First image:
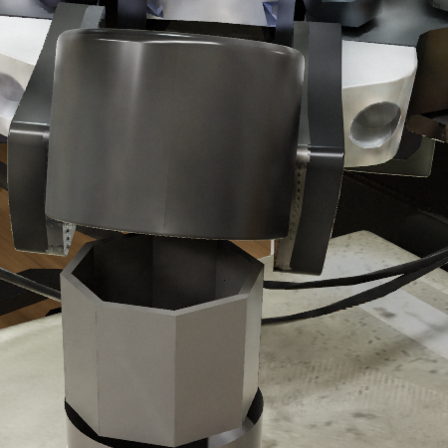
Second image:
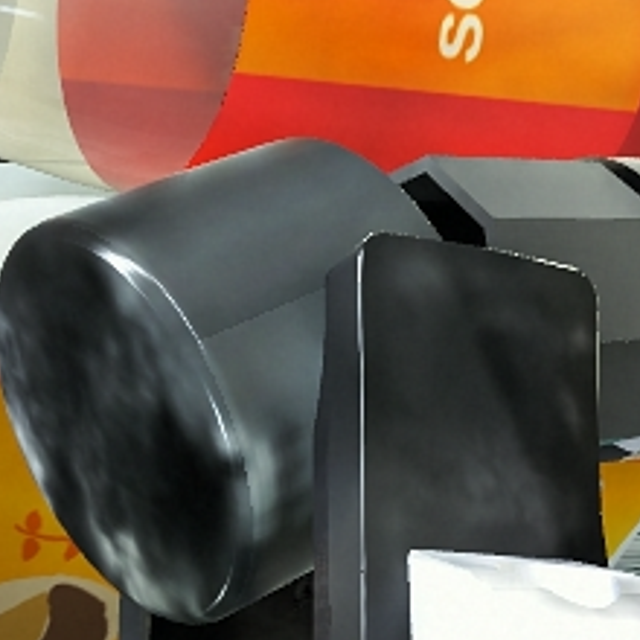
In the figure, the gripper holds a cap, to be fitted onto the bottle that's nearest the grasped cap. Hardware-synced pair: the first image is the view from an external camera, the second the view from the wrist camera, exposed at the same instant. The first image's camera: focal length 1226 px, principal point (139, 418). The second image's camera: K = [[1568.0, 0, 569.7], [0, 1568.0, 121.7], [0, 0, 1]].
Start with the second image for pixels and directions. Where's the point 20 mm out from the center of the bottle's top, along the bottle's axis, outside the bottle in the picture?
(209, 323)
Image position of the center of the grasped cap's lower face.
(350, 320)
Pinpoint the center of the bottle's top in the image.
(412, 315)
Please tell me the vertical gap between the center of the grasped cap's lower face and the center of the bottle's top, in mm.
6.4
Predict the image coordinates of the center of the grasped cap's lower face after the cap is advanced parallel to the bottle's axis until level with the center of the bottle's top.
(410, 317)
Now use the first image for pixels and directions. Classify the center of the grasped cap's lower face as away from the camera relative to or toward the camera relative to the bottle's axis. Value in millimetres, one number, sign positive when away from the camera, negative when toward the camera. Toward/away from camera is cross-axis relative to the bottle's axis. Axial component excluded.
0.0
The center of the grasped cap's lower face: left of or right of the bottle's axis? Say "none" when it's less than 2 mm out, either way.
none
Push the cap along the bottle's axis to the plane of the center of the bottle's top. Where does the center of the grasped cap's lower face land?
(165, 268)
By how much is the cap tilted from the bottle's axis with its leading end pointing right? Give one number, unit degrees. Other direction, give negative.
-5
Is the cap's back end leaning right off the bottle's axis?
Yes
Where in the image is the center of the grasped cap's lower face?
(165, 226)
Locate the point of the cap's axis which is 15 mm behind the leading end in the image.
(176, 114)
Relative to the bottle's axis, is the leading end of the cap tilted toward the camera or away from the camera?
Toward
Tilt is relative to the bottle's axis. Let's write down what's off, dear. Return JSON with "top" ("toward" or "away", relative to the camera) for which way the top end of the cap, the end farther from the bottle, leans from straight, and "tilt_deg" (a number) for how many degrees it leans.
{"top": "away", "tilt_deg": 18}
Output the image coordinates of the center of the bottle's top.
(162, 268)
